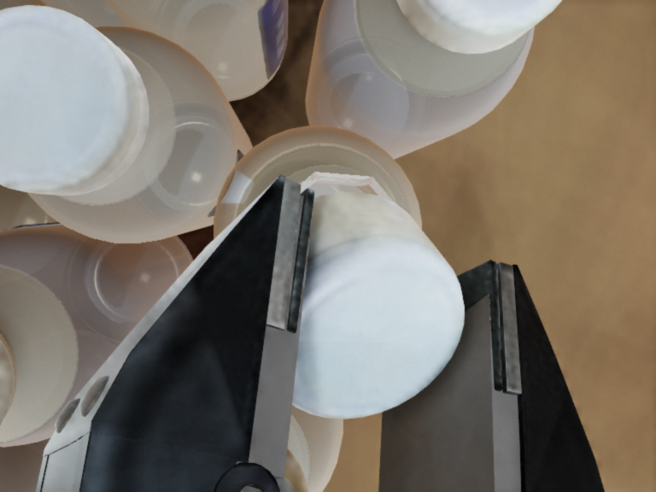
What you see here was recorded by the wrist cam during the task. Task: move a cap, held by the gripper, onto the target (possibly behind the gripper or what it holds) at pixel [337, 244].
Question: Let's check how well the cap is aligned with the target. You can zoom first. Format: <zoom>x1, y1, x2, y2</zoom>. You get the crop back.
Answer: <zoom>160, 120, 500, 460</zoom>
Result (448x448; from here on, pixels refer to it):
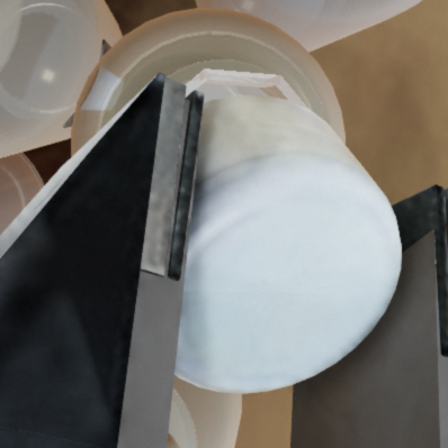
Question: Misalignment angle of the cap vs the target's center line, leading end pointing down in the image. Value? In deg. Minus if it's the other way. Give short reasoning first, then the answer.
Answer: Leading end at (231, 208)
10 mm back along its center line: (255, 251)
If it were straight, that would be at (237, 217)
The difference has a component of 35.6 px down in the image
At about 8.46 px/mm, that's 35.6 / 8.46 = 4.2 mm
Its tail end leans asin(4.2 / 10) = 25° that way, so its leading end points up in the image
=> -25
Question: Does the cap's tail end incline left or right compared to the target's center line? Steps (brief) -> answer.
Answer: Leading end at (231, 208)
10 mm back along its center line: (255, 251)
If it were straight, that would be at (237, 217)
The difference has a component of 18.5 px right
At about 8.51 px/mm, that's 18.5 / 8.51 = 2.2 mm
Its tail end leans asin(2.2 / 10) = 13° that way, so its leading end points left
=> right
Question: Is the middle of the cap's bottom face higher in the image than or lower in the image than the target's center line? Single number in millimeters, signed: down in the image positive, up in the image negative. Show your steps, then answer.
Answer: Leading end at (231, 208), target at (234, 163)
Gap along the axis ≈ 8.3 mm
Pushed straight on, it lands at (227, 201)
Its miss has a component of 38.1 px down in the image
Scale that way ≈ 7.28 px/mm
Offset = 38.1 / 7.28 = 5.2 mm
=> 5.2
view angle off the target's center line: 5 degrees
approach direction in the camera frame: [-0.06, -0.06, 1.00]
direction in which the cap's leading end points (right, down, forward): [-0.27, -0.47, 0.84]
